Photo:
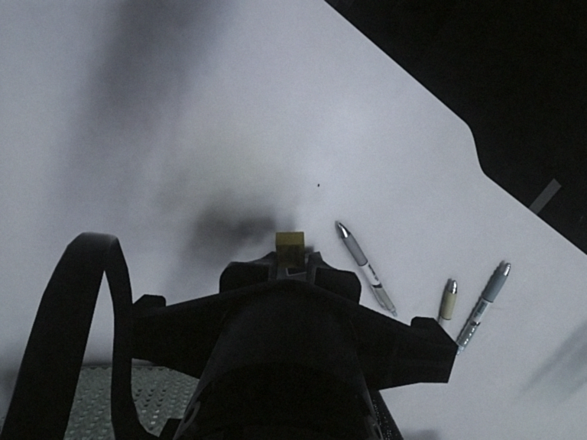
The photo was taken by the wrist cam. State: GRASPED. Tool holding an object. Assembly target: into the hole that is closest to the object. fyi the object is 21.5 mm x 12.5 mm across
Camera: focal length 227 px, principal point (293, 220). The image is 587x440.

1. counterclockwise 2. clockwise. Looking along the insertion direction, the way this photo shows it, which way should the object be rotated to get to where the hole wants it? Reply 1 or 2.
1
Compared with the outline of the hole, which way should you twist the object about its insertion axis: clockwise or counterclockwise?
Twist it counterclockwise.
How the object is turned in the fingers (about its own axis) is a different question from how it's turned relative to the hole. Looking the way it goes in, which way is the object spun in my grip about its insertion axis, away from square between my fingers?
Counterclockwise
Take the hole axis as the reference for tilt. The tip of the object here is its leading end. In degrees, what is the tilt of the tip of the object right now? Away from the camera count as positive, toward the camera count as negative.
+9.5°
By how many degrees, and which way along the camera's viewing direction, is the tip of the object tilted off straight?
9.5° away from the camera
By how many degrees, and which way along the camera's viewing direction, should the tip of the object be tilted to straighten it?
9.5° toward the camera
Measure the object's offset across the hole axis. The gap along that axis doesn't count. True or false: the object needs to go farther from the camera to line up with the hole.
True
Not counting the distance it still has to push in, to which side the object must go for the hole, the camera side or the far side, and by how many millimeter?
To the far side, 10.2 mm.
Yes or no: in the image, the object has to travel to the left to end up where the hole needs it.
No
